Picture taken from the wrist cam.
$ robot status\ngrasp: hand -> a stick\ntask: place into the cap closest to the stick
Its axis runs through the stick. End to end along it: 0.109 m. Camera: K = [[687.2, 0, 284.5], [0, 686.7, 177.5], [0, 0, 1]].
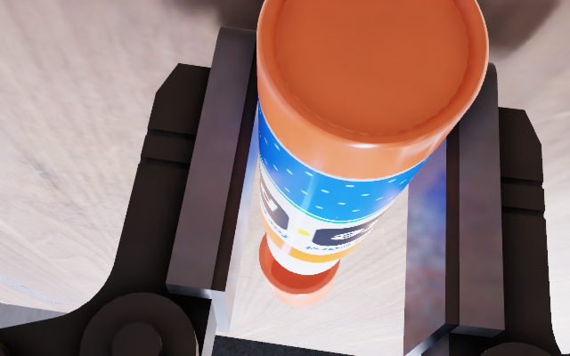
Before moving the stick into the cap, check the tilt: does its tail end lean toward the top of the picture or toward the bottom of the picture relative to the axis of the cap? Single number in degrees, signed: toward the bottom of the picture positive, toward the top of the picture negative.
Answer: 1
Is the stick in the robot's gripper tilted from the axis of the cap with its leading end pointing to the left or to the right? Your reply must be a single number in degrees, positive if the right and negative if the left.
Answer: -4
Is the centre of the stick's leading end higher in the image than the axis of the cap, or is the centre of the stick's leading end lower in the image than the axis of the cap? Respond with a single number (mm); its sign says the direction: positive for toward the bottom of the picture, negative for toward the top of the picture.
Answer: 1
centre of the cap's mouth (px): (299, 254)
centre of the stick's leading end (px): (307, 234)
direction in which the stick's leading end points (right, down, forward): [-0.03, 0.26, 0.96]
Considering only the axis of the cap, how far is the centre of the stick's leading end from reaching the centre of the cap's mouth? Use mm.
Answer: Unclear from nearly end-on: probably 31 to 54 mm. A side view would settle it.
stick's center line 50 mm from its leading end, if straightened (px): (307, 178)
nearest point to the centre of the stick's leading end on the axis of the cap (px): (298, 229)
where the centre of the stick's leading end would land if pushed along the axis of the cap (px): (307, 258)
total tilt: 4 degrees
